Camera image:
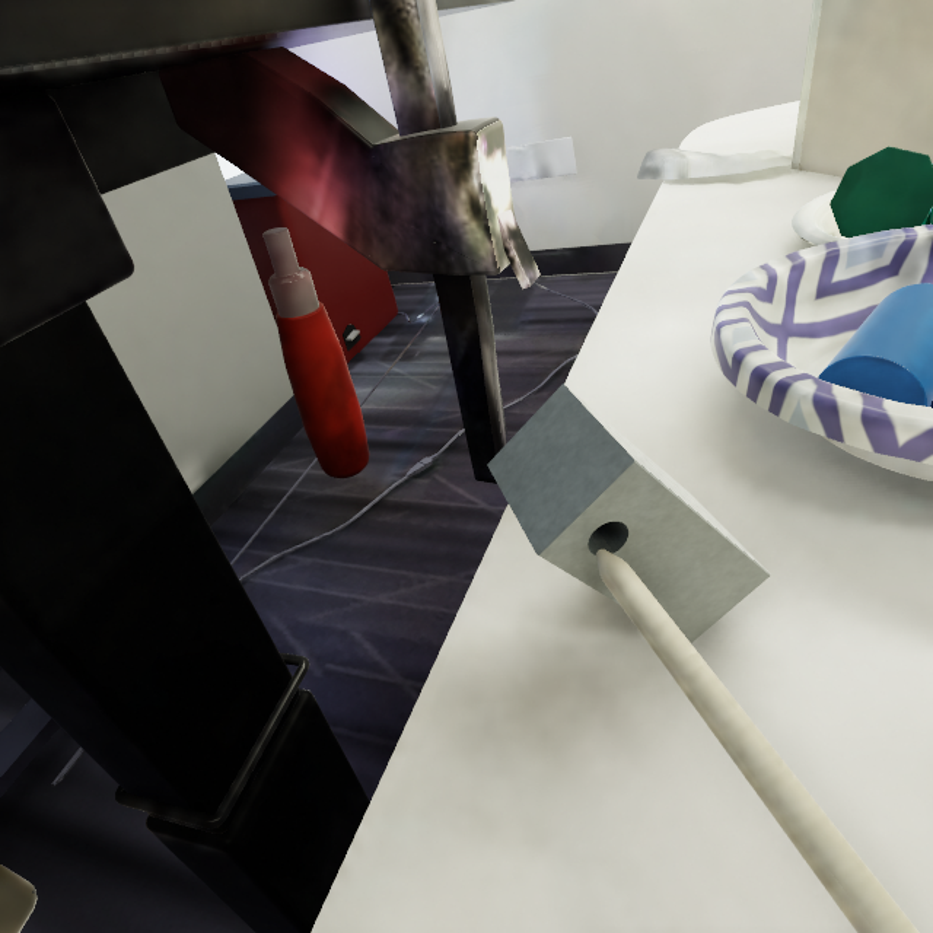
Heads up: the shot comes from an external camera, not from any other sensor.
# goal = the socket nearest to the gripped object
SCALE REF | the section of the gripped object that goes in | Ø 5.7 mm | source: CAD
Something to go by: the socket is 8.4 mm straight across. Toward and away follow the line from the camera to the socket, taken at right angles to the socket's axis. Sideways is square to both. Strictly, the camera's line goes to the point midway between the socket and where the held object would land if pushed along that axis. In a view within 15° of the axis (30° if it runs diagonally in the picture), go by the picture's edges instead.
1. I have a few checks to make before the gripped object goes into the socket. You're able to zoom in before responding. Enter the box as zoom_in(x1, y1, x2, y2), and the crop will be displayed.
zoom_in(550, 470, 720, 640)
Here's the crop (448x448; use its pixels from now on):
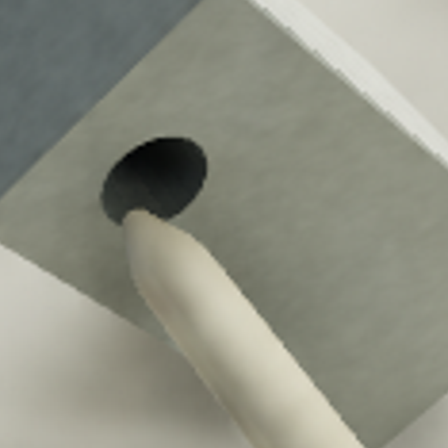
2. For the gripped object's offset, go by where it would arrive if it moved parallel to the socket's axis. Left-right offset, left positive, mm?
2.7 mm
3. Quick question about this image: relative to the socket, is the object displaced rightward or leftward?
It's displaced leftward.
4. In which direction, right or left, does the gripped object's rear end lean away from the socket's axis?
Right
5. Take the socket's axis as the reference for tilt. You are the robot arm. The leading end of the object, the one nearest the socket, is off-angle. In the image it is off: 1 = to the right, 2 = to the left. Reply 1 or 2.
2
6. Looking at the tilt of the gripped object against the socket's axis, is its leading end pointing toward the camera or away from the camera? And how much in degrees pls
Toward, 7°
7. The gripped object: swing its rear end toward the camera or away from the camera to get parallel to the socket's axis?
Toward
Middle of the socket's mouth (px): [154, 183]
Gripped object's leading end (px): [133, 219]
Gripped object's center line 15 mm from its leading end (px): [250, 373]
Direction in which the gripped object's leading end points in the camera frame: [-0.36, -0.58, 0.73]
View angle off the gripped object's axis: 56°
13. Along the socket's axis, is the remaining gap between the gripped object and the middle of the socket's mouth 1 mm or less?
Yes
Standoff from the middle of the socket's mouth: 0.7 mm
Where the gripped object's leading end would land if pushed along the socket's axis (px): [129, 213]
